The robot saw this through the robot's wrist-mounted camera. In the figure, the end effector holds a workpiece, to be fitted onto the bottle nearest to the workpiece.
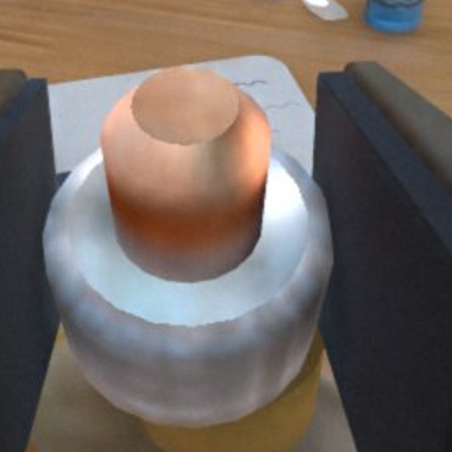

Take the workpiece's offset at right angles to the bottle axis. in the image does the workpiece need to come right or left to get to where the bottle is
right

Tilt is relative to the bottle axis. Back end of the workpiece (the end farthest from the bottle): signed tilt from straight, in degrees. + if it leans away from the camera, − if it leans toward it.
-11.1°
